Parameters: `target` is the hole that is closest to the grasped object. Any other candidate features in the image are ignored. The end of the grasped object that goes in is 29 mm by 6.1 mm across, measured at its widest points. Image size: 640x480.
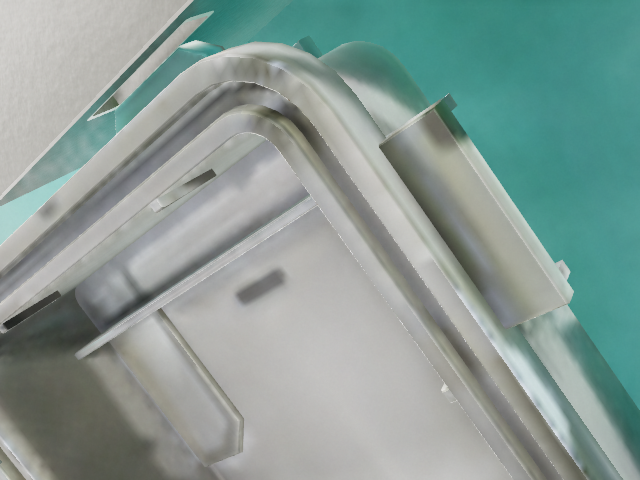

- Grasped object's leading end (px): (153, 76)
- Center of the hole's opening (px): (147, 68)
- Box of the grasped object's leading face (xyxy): [108, 34, 202, 114]
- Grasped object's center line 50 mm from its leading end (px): (313, 296)
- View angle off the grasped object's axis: 78.9°
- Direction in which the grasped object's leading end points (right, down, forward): [-0.58, -0.81, -0.10]
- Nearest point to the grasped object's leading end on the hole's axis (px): (154, 78)
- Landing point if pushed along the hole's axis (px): (146, 66)

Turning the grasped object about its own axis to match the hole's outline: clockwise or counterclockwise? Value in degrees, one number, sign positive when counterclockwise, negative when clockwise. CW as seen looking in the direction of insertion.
0.3

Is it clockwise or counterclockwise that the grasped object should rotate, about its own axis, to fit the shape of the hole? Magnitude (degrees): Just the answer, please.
Counterclockwise, 0.3°

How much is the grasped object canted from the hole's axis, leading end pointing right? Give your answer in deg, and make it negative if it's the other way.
-0.3
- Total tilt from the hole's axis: 0.4°
